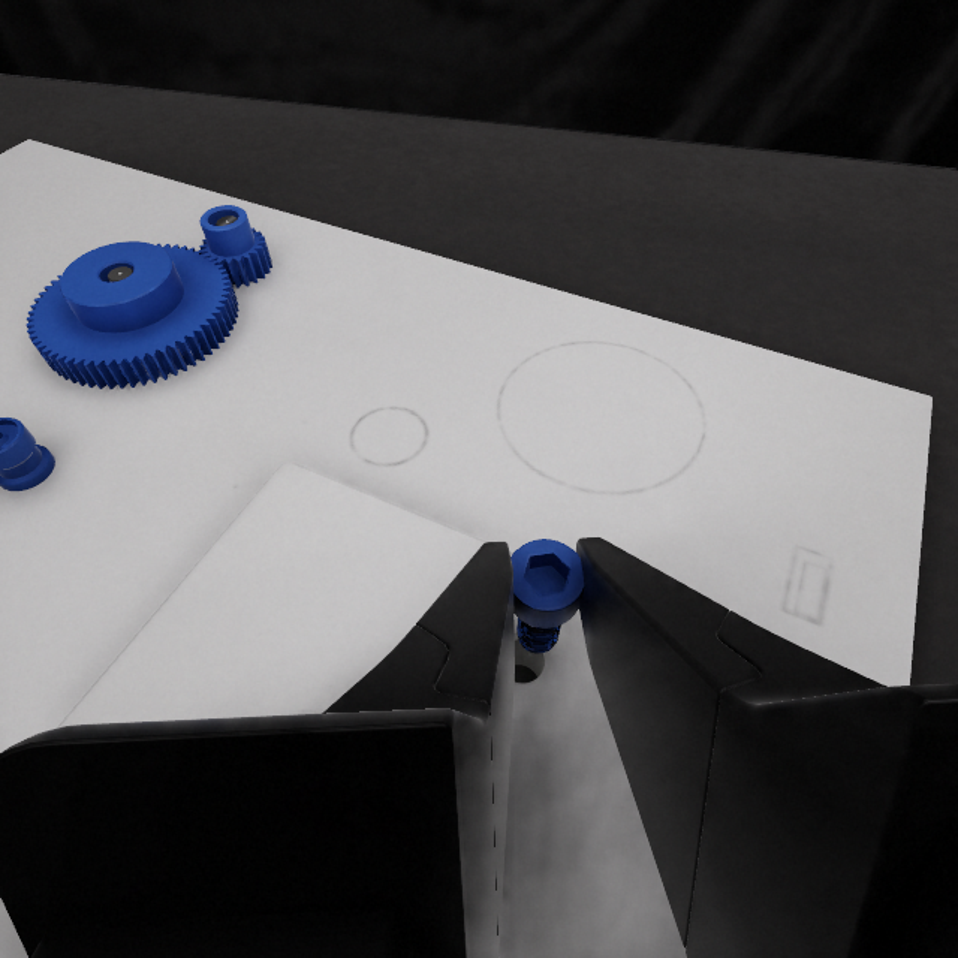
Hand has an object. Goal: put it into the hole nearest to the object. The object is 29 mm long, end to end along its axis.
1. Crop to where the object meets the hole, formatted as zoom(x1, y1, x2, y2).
zoom(440, 550, 620, 730)
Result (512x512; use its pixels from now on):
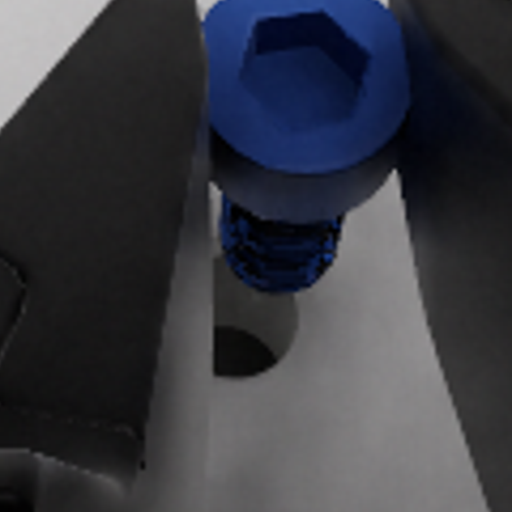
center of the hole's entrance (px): (233, 314)
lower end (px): (277, 236)
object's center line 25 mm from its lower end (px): (299, 91)
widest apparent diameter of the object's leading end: 121 px
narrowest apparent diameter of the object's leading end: 113 px
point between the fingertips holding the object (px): (269, 54)
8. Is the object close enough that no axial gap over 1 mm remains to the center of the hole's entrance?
no
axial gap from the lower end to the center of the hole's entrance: 6 mm
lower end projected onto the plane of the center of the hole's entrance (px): (272, 267)
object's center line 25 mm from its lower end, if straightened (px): (305, 64)
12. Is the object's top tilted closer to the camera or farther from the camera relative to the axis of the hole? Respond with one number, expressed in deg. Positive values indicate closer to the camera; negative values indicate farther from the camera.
4
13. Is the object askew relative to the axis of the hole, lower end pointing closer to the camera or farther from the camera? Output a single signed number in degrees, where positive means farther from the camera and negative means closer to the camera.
4
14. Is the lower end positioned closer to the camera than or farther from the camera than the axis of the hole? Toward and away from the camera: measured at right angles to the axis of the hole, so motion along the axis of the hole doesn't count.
farther
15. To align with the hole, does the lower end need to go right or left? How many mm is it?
left, 2 mm
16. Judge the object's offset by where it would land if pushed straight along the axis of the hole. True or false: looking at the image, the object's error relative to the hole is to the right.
True
